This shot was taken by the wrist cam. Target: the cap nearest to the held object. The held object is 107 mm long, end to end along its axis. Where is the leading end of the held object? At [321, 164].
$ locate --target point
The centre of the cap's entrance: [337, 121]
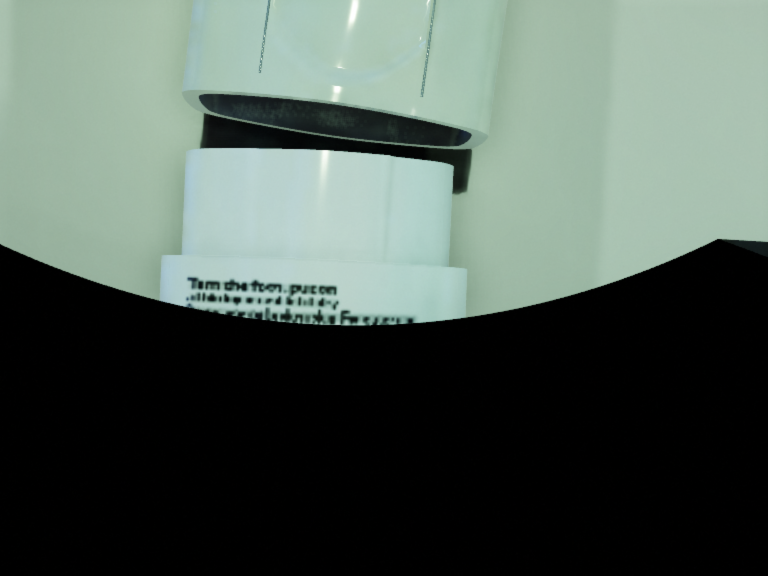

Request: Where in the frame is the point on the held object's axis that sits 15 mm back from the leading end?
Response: [317, 262]
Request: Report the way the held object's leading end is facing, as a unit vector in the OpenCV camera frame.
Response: [0.04, -1.00, 0.02]
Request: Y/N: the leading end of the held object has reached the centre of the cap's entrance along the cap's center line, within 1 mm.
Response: no
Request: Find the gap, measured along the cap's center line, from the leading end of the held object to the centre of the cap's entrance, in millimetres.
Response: 6.5
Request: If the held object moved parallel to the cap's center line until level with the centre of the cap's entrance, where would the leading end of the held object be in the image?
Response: [326, 122]
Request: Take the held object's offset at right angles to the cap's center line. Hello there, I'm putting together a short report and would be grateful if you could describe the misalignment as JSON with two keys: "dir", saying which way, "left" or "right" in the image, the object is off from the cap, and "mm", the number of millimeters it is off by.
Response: {"dir": "left", "mm": 1.6}
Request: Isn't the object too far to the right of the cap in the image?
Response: No
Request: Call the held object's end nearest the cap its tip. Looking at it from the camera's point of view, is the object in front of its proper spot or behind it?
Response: behind
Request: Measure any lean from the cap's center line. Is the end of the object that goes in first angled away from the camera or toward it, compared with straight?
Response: away
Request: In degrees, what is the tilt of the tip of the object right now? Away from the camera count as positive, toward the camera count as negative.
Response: +2°
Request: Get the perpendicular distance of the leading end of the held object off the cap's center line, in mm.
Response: 2.4
